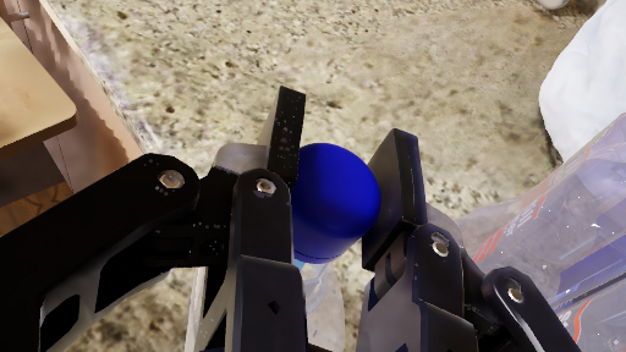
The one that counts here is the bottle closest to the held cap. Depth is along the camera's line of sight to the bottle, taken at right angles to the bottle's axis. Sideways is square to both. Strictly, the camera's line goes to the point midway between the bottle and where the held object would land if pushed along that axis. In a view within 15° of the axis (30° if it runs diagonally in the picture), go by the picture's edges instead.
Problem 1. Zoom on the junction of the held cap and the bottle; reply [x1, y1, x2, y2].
[210, 130, 410, 330]
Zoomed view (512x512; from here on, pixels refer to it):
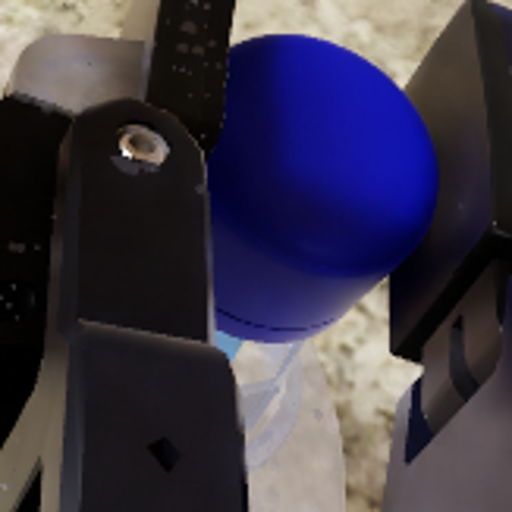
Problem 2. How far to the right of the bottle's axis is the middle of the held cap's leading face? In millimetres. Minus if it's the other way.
-1.9
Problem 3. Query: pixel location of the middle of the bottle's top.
(223, 316)
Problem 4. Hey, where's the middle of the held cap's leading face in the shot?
(252, 226)
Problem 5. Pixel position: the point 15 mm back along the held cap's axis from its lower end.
(305, 161)
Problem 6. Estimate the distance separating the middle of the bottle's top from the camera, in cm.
16.7 cm
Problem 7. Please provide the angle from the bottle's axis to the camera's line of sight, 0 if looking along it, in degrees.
28
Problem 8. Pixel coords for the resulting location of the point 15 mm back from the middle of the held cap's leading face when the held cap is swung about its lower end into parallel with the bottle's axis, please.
(285, 159)
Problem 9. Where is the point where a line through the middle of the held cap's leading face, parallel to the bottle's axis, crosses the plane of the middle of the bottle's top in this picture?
(205, 318)
